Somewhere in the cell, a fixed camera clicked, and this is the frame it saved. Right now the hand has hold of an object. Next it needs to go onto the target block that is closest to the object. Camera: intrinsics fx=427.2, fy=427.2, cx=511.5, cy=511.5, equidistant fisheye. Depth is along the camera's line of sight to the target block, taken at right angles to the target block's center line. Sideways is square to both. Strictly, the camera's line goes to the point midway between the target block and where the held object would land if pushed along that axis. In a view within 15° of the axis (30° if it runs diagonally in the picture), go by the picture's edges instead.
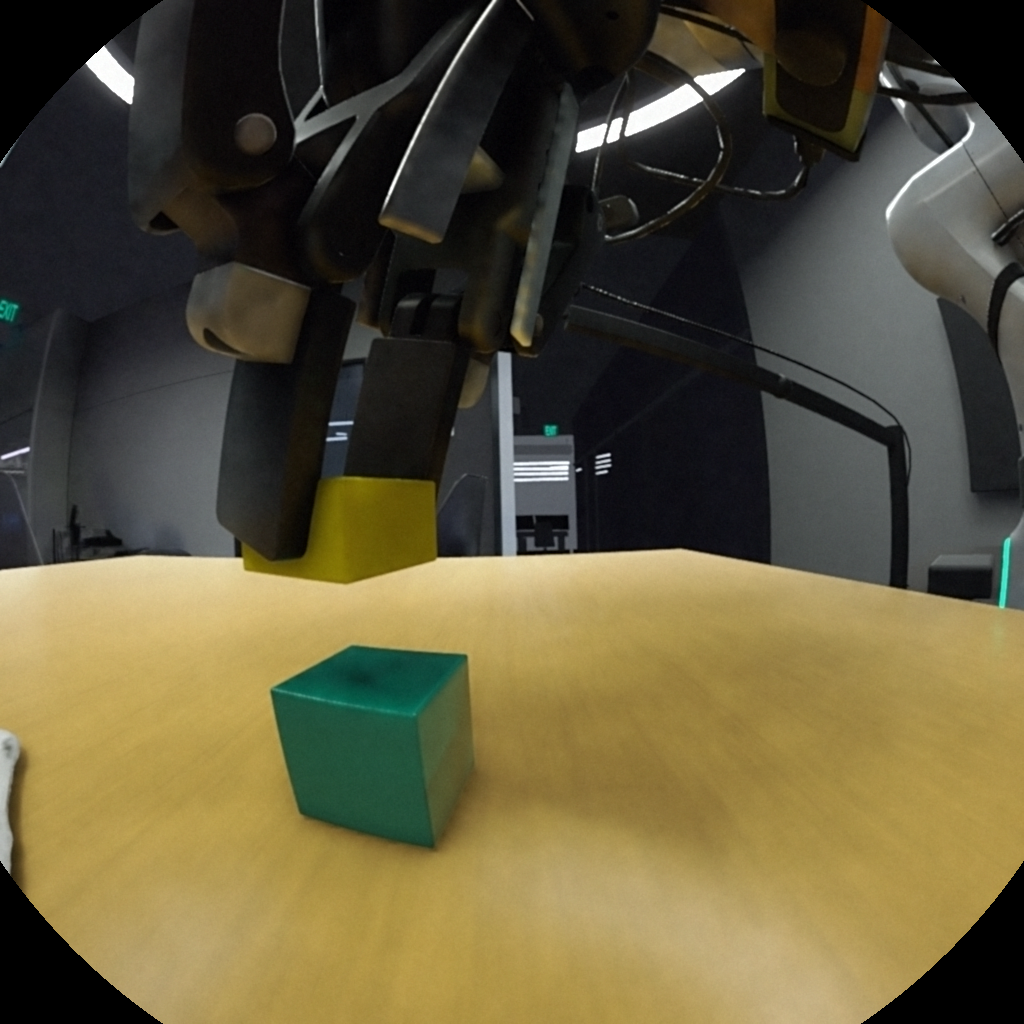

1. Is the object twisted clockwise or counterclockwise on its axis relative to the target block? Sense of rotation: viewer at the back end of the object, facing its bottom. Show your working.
Across its bottom, its midline runs from (294, 562) to (399, 571)
Matched to the target block, that would run from (285, 564) to (406, 569)
So it's rolled about 11° clockwise
=> clockwise
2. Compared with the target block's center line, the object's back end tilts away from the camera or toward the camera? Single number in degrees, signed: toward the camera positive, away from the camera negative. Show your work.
If it were straight, the object would be seen about 84° from end-on
It's seen about 82° from end-on
Its back end leans 84 - 82 = 2° toward the camera, so its bottom points away from the camera
=> 2
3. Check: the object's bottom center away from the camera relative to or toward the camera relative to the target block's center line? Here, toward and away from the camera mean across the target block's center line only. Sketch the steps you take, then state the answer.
Bottom at (340, 567), target block at (375, 671)
Gap along the axis ≈ 19.2 mm
Pushed straight on, it lands at (349, 669)
Its miss has a component of 3.9 px away from the camera
Scale that way ≈ 1.82 px/mm
Offset = 3.9 / 1.82 = 2.1 mm
=> away
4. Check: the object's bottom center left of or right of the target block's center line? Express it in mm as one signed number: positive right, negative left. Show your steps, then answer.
Bottom at (340, 567), target block at (375, 671)
Gap along the axis ≈ 19.2 mm
Pushed straight on, it lands at (349, 669)
Its miss has a component of 25.5 px left
Scale that way ≈ 5.36 px/mm
Offset = 25.5 / 5.36 = 4.8 mm
=> -4.8
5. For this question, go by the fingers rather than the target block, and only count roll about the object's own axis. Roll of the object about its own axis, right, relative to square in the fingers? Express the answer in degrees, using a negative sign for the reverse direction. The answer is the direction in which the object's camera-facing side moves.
6
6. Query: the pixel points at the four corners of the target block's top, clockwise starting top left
(266, 688), (351, 643), (469, 652), (416, 715)
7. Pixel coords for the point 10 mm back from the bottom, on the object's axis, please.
(338, 510)
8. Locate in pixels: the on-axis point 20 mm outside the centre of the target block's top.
(367, 563)
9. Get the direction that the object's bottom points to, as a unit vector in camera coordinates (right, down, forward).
[0.02, 1.00, 0.03]
